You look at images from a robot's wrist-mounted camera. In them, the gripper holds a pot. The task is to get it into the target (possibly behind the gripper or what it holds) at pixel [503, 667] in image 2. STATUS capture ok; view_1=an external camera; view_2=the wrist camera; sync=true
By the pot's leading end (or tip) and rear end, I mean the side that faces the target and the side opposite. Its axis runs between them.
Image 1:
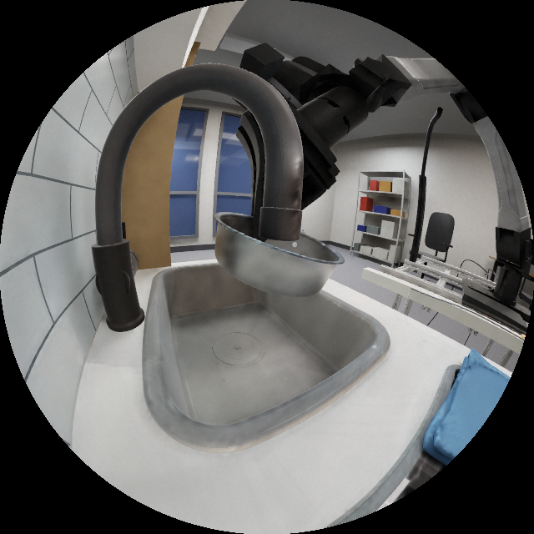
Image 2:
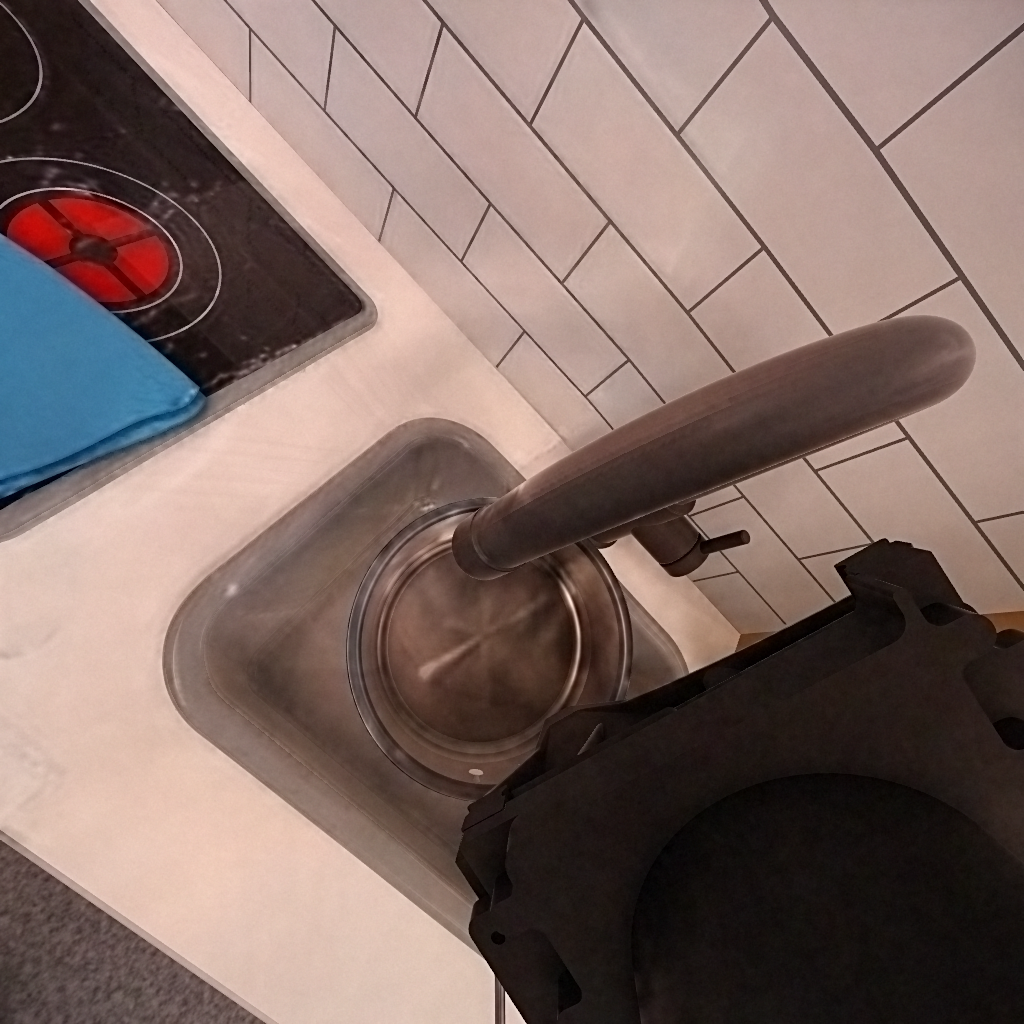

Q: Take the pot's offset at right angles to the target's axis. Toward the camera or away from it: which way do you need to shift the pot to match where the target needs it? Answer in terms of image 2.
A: Away

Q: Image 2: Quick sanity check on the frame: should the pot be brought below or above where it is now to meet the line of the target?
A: Below

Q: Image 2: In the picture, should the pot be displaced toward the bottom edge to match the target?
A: Yes

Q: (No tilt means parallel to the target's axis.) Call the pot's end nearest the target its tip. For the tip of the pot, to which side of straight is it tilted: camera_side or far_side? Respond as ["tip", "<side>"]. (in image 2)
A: ["tip", "far_side"]

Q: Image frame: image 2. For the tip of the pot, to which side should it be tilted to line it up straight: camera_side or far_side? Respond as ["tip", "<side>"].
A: ["tip", "camera_side"]

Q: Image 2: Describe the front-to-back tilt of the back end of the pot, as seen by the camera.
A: Leaning toward the camera
